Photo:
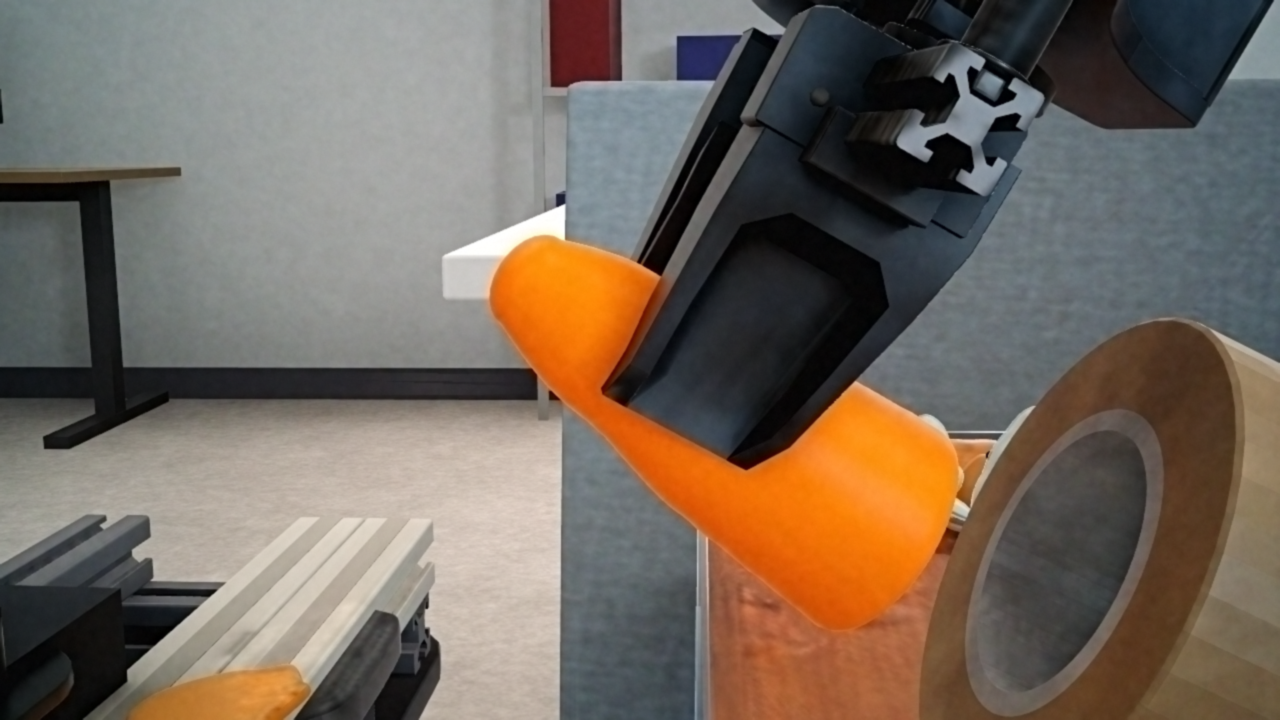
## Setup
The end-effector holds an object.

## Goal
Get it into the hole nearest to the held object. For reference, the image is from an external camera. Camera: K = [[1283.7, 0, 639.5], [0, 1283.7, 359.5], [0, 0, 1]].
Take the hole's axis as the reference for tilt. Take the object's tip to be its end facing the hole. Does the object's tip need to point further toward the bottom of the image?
No

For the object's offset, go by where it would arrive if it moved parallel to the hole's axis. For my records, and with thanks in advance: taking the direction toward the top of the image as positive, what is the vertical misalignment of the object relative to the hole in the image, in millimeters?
-6 mm

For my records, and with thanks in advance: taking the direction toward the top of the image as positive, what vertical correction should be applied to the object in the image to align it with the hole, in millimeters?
+6 mm

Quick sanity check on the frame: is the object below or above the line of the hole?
Below

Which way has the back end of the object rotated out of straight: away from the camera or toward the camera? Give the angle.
Toward the camera, 10°

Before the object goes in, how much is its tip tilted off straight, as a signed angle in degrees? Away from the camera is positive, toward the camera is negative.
+10°

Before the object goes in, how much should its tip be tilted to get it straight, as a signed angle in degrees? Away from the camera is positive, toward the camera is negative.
-10°

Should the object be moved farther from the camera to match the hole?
No
